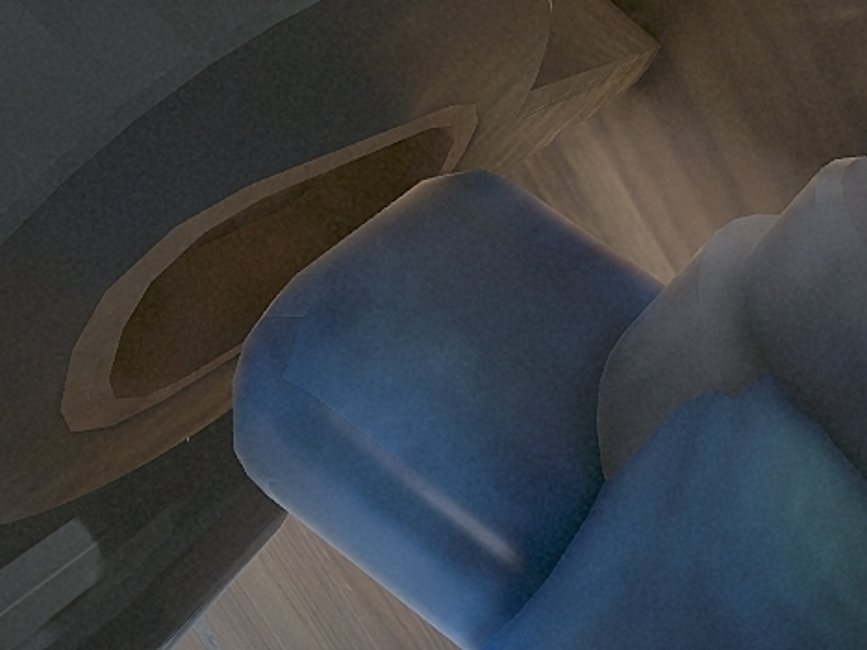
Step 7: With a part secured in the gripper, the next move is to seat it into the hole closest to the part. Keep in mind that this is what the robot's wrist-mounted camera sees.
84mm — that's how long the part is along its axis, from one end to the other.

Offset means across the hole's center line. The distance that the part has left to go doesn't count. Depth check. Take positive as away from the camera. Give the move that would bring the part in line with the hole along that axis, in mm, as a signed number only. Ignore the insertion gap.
+3
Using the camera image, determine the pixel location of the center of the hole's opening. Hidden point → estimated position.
[309, 251]
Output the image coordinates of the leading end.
[335, 267]
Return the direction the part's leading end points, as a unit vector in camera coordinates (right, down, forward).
[-0.82, -0.56, 0.12]
